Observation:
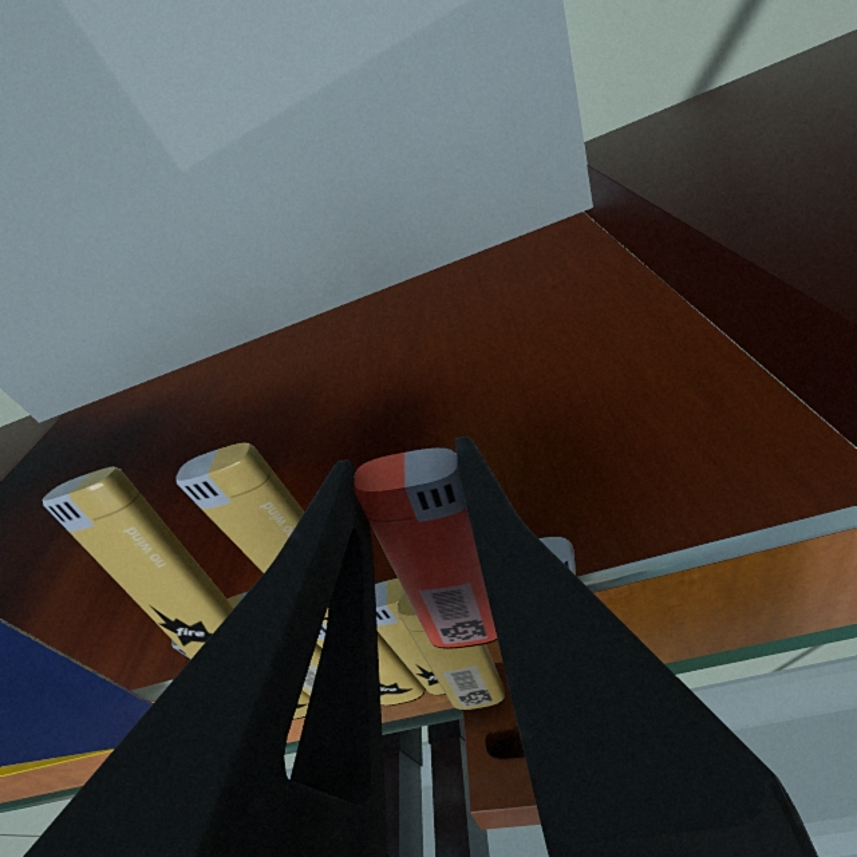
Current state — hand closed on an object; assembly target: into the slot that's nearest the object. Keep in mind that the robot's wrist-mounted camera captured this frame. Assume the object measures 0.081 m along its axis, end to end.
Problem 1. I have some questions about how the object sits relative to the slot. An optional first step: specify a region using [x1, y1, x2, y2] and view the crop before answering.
[260, 390, 720, 850]
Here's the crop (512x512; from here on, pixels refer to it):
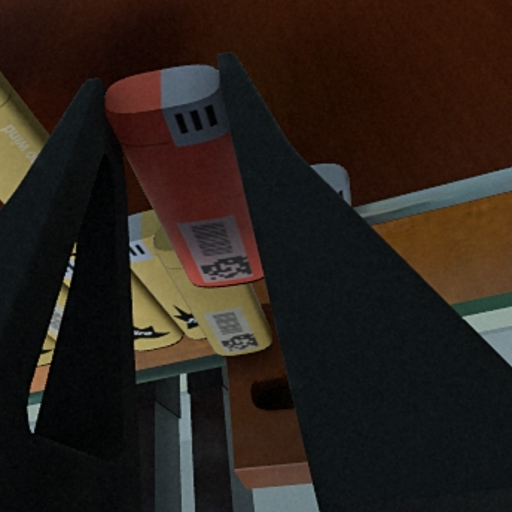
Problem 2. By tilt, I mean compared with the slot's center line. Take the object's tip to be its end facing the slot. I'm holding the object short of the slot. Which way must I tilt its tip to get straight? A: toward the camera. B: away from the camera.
A
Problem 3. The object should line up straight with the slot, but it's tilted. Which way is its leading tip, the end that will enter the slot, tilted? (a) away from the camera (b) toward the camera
a
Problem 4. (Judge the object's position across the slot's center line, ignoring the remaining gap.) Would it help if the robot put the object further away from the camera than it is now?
No
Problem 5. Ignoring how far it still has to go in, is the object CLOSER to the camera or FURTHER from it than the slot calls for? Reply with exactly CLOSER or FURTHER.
FURTHER
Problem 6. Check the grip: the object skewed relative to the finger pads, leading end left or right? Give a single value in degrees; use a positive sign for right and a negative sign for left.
0.9
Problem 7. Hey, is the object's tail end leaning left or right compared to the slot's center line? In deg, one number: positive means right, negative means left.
0.2
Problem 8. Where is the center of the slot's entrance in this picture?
[284, 390]
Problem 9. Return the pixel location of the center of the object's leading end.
[229, 268]
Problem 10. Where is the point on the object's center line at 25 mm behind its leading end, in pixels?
[213, 226]
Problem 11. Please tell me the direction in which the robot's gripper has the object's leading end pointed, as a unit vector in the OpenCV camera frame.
[0.22, 0.72, 0.66]
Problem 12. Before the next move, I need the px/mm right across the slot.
2.6
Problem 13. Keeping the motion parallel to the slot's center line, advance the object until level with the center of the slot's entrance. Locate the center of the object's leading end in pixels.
[271, 376]
